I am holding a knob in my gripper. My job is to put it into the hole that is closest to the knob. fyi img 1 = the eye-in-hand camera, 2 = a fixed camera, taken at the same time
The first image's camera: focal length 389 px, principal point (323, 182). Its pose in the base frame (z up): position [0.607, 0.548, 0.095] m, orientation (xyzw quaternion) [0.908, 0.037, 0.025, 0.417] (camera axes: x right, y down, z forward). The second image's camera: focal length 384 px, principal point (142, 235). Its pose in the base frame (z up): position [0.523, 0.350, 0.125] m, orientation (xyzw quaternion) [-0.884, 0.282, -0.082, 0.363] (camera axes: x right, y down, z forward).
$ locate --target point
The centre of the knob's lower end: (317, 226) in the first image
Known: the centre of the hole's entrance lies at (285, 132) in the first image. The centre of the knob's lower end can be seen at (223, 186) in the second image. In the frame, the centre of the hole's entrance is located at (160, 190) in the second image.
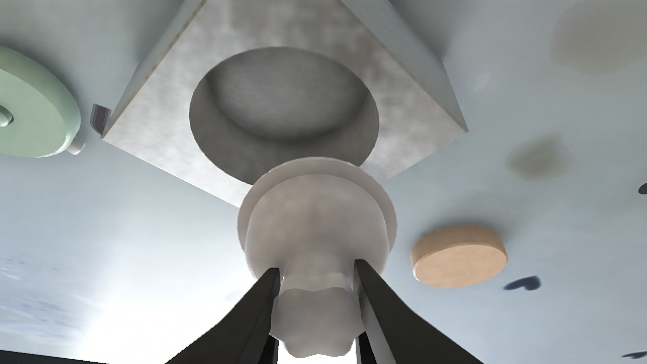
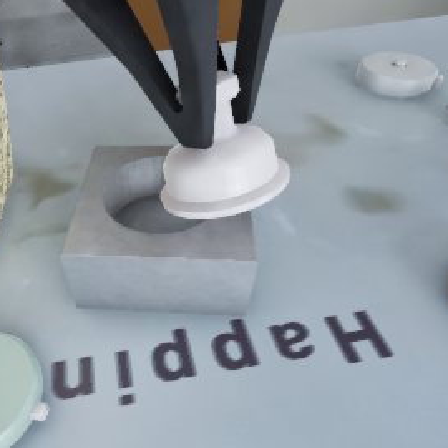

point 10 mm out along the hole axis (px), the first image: (284, 155)
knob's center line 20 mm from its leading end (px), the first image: (317, 265)
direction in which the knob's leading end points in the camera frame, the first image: [-0.01, -0.46, 0.89]
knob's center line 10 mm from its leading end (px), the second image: (218, 164)
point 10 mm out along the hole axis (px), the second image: (160, 174)
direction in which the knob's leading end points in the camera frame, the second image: [0.29, 0.84, 0.47]
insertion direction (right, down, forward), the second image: [0.06, 0.69, 0.72]
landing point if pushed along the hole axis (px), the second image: (219, 213)
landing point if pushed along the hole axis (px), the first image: (317, 192)
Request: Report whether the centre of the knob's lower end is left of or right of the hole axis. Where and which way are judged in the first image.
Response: right
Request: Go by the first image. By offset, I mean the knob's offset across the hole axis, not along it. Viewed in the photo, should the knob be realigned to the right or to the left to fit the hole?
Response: Left
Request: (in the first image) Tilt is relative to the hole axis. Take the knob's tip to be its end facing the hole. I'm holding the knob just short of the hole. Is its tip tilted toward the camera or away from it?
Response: Away from the camera.
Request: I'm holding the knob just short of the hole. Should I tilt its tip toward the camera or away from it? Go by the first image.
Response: Toward the camera.
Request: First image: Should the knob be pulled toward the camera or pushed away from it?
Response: pulled
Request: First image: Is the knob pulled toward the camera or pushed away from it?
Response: pushed
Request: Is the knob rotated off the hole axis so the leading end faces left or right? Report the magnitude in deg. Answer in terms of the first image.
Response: 1 degree right
